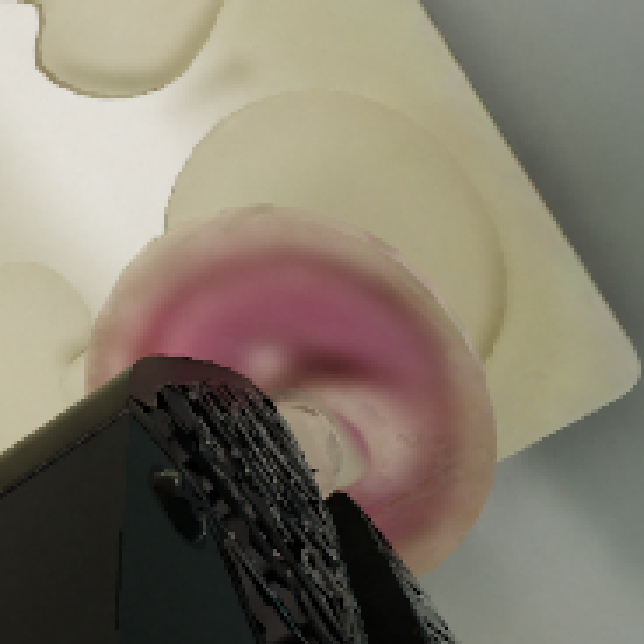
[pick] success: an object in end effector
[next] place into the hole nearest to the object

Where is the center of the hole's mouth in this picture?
[333, 271]
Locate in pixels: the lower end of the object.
[296, 403]
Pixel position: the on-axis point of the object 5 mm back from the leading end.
[291, 425]
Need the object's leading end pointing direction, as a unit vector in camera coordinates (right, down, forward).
[0.15, -0.44, 0.89]
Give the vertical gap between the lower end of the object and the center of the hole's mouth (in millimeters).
35.2 mm
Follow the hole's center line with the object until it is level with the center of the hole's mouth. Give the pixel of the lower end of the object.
[325, 298]
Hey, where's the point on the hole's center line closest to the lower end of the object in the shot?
[306, 371]
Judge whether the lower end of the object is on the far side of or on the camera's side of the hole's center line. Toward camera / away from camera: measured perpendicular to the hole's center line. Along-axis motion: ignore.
Far side
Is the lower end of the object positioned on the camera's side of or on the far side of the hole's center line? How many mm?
Far side, 3.7 mm
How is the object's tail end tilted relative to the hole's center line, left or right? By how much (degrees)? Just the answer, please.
Right, 2°
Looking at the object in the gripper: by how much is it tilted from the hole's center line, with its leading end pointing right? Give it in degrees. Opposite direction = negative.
-2
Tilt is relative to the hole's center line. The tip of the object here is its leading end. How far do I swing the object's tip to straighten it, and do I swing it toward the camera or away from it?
4°, away from the camera
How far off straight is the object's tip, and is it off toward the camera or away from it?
4°, toward the camera
